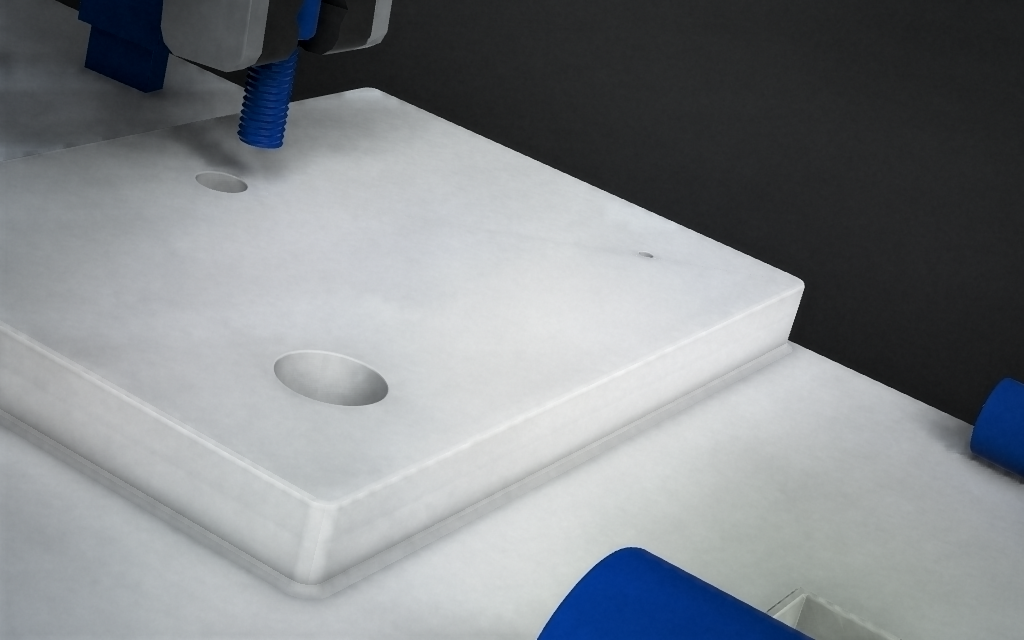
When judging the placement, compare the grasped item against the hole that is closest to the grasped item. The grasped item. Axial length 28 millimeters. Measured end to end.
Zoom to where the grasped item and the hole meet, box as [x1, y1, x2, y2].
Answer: [170, 60, 350, 240]
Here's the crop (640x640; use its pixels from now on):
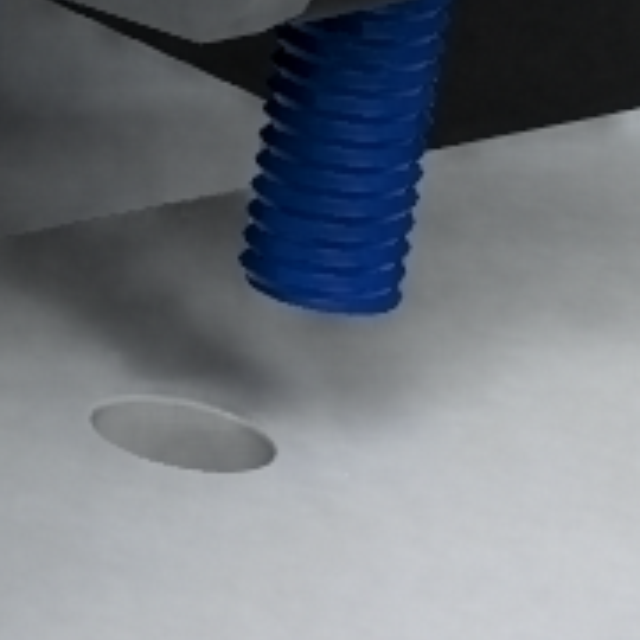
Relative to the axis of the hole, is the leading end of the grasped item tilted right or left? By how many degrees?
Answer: 2° right
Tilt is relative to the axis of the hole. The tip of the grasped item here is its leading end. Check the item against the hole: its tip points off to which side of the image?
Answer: Right
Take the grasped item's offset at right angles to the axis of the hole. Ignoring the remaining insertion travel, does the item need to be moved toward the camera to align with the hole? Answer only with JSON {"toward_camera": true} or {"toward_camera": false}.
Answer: {"toward_camera": true}
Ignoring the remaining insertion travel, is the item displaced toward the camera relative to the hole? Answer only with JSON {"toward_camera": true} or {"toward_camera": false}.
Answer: {"toward_camera": false}
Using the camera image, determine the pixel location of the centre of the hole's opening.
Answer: [183, 432]
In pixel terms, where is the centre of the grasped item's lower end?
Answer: [319, 286]
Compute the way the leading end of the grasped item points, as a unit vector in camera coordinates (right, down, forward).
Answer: [-0.20, 0.91, 0.36]
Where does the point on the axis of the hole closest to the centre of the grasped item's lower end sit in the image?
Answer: [215, 274]
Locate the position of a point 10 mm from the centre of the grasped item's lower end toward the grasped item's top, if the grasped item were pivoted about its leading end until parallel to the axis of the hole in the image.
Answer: [358, 95]
